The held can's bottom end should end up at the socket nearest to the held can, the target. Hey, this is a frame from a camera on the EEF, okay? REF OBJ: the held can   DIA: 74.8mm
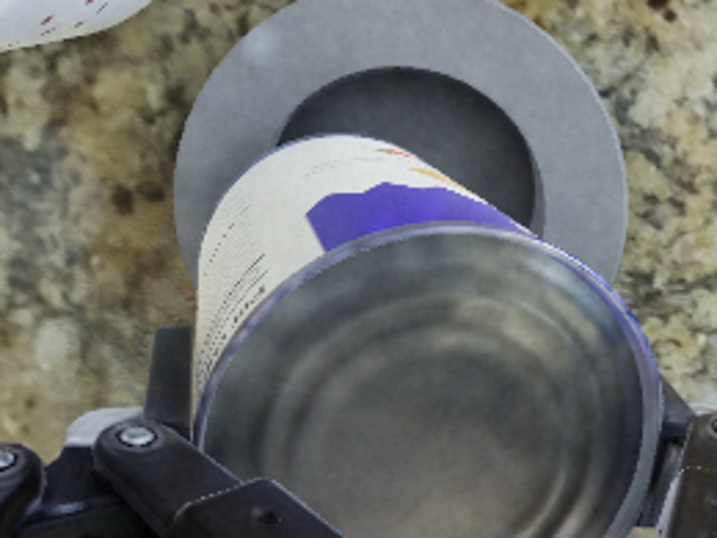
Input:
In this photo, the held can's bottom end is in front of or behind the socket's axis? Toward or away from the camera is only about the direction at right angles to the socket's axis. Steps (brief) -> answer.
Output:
Leading end at (338, 273), socket at (399, 213)
Gap along the axis ≈ 11.9 mm
Pushed straight in, it lands at (342, 260)
Its miss has a component of 58.6 px away from the viewer
Scale that way ≈ 3.5 px/mm
Offset = 58.6 / 3.5 = 16.7 mm
=> behind
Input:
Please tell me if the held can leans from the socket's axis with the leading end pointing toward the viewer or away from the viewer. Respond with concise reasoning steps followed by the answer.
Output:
Leading end at (338, 273)
50 mm back along its center line: (371, 335)
If it were straight, that would be at (315, 345)
The difference has a component of 20.0 px toward the viewer
At about 4.33 px/mm, that's 20.0 / 4.33 = 4.6 mm
Its tail end leans asin(4.6 / 50) = 5° that way, so its leading end points away from the viewer
=> away
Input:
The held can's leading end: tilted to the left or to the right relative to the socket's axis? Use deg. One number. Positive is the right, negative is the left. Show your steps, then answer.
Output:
Leading end at (338, 273)
50 mm back along its center line: (371, 335)
If it were straight, that would be at (315, 345)
The difference has a component of 51.5 px to the right
At about 4.7 px/mm, that's 51.5 / 4.7 = 11.0 mm
Its tail end leans asin(11.0 / 50) = 13° that way, so its leading end points to the left
=> -13
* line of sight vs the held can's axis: 17°
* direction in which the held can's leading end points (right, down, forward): [-0.04, -0.39, 0.92]
